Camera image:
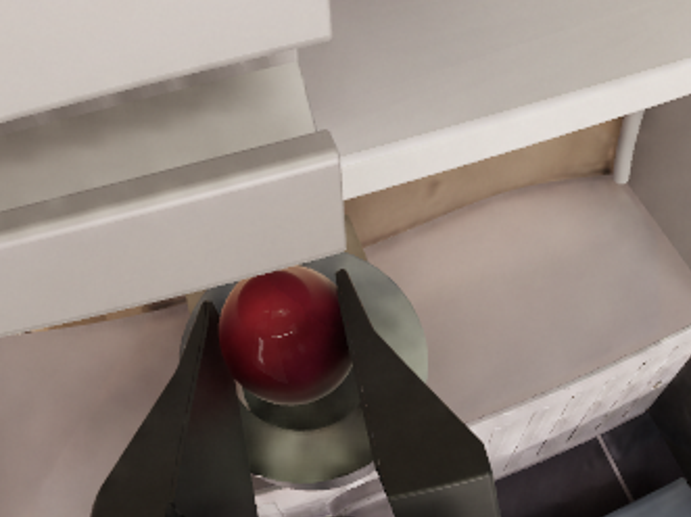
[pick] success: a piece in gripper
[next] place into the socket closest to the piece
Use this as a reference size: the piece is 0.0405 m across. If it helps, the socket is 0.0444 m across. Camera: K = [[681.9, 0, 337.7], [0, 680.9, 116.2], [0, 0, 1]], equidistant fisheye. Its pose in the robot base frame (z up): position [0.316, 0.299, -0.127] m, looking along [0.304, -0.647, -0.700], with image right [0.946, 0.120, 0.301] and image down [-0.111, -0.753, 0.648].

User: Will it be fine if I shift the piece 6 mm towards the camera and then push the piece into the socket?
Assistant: Yes. It's already straight, so go ahead.
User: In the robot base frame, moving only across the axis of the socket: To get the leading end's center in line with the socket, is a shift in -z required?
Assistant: no
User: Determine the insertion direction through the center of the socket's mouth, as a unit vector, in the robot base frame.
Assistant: [0.22, -0.95, -0.20]
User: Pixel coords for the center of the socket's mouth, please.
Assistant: [301, 358]
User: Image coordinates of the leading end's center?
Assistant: [291, 341]
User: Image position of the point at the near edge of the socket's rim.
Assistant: [325, 427]
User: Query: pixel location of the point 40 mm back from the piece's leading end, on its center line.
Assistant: [272, 301]
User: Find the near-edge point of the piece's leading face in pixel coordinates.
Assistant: [312, 402]
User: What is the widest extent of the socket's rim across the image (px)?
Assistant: 148 px
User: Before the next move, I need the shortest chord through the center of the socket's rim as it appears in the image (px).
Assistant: 139 px
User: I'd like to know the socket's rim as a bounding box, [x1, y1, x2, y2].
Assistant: [228, 291, 375, 430]
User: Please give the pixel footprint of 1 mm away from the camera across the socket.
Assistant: 3.2
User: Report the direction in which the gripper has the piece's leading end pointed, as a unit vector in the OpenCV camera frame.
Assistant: [0.06, 0.55, 0.83]
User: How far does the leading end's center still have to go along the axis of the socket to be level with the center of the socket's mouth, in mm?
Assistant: Hard to tell from nearly end-on: roughly 0 to 4 mm. A side view would help.
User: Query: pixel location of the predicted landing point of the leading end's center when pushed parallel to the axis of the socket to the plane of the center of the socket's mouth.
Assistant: [292, 342]
